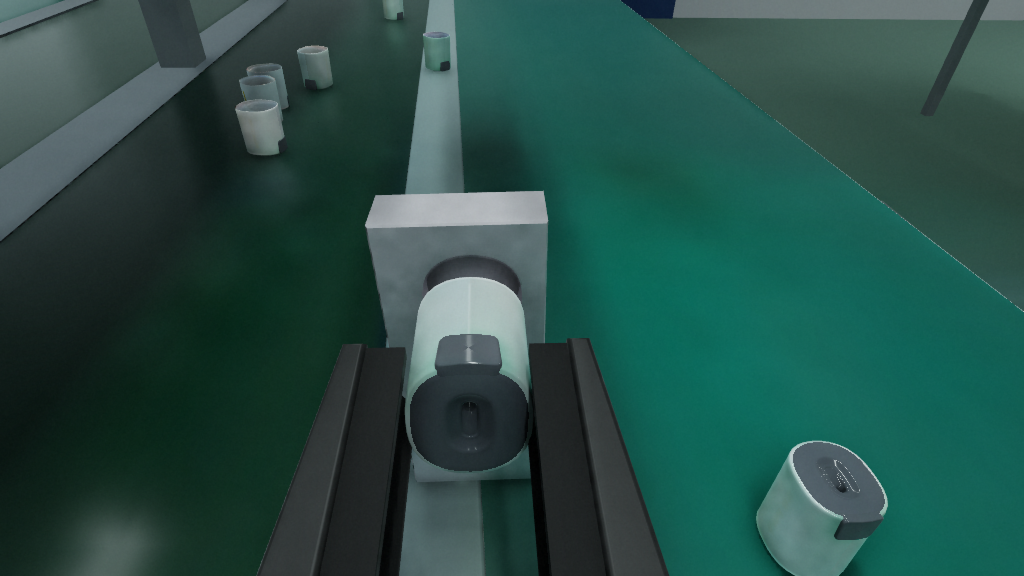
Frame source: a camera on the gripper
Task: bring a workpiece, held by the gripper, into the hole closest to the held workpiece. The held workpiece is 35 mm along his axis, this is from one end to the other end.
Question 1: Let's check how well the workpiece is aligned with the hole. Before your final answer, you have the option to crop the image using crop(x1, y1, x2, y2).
crop(290, 160, 630, 500)
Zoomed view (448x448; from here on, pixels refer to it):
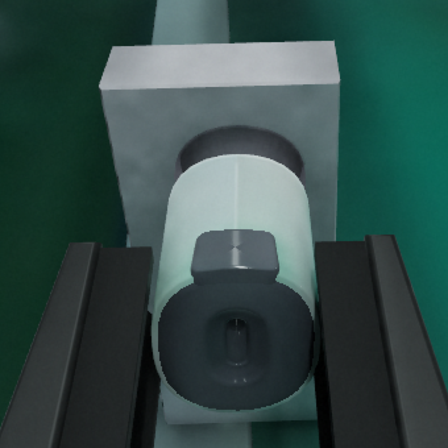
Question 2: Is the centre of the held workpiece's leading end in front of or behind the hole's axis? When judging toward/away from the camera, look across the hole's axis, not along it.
In front
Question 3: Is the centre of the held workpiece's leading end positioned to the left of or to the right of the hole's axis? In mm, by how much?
0 mm
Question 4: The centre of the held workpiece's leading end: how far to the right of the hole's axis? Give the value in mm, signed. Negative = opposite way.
0
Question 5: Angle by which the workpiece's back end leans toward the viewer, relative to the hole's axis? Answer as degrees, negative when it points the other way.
+8
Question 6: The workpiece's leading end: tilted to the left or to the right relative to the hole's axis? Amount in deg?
Left, 1 degree
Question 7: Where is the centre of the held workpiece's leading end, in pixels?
(239, 222)
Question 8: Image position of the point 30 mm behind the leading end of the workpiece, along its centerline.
(237, 324)
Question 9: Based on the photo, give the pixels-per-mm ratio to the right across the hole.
4.7
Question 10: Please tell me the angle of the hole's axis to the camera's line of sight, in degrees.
38 degrees
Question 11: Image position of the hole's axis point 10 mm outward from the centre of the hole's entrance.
(238, 215)
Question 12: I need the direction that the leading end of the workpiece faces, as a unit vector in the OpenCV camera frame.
[-0.05, -0.48, 0.88]
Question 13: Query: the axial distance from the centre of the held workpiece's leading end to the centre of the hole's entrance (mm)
17 mm
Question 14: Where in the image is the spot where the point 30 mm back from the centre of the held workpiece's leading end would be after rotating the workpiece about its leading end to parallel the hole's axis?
(233, 344)
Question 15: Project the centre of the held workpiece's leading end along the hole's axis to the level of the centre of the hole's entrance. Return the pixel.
(241, 170)
